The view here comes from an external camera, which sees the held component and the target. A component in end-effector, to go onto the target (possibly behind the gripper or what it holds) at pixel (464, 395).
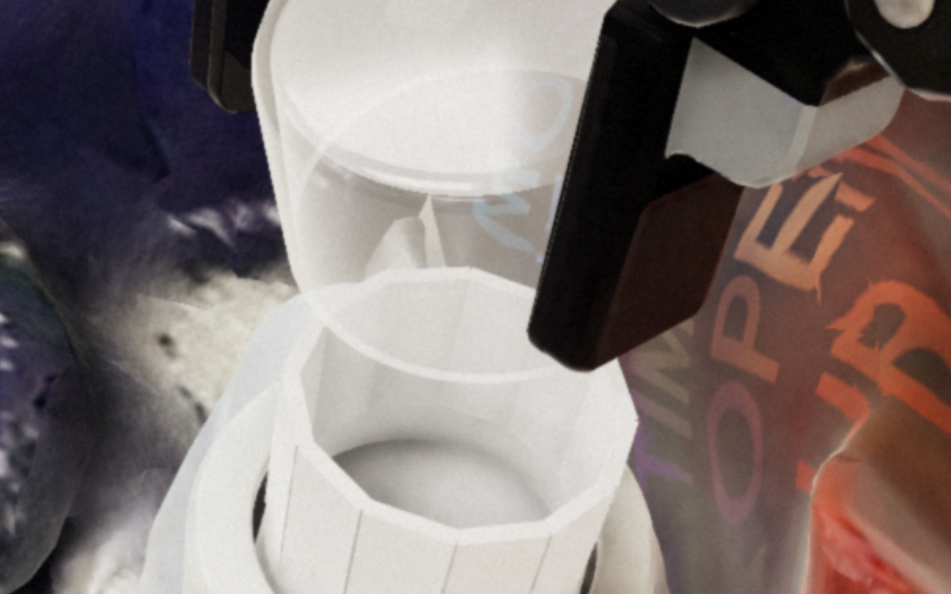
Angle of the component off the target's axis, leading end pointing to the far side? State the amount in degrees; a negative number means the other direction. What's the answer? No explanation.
+7

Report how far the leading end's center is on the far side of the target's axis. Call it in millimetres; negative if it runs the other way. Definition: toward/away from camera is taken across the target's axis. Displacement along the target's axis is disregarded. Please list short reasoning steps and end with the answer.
Leading end at [497, 212], target at [464, 395]
Gap along the axis ≈ 16.4 mm
Pushed straight on, it lands at [472, 312]
Its miss has a component of 81.8 px to the far side
Scale that way ≈ 6.53 px/mm
Offset = 81.8 / 6.53 = 12.5 mm
=> +12.5
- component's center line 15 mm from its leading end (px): [487, 113]
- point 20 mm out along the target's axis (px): [496, 273]
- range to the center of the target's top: 17.9 cm
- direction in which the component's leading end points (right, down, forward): [-0.01, 0.55, 0.83]
